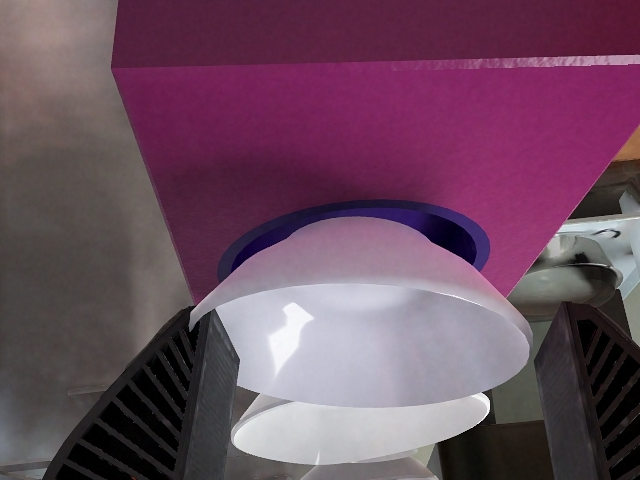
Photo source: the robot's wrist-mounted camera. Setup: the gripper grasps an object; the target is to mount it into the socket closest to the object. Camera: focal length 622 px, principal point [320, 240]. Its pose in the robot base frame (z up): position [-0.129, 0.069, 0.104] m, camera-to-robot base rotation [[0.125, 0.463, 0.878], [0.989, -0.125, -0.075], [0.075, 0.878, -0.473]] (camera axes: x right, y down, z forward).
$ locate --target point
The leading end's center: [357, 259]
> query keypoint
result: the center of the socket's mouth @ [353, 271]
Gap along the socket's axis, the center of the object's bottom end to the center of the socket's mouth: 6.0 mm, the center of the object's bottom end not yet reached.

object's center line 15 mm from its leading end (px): [356, 319]
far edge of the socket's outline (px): [358, 315]
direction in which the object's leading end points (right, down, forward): [0.05, -0.85, 0.52]
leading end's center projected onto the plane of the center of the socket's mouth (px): [355, 236]
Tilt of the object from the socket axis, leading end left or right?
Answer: right
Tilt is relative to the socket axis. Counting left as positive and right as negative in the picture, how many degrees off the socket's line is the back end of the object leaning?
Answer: 7°
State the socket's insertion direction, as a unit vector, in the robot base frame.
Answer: [0.00, 0.00, -1.00]
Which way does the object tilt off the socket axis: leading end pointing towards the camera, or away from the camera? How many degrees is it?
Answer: away, 4°
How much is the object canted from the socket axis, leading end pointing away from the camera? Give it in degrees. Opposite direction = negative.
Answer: 4
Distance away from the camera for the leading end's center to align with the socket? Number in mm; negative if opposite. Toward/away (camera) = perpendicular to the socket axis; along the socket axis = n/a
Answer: 19.0
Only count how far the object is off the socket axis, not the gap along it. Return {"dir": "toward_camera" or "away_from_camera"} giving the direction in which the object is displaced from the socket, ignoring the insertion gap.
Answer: {"dir": "toward_camera"}
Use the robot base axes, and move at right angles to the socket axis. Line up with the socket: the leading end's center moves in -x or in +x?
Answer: +x
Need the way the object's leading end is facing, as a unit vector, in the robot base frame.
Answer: [0.06, 0.12, -0.99]
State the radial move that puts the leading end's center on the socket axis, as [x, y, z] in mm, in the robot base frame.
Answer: [19.0, -1.9, 0.0]
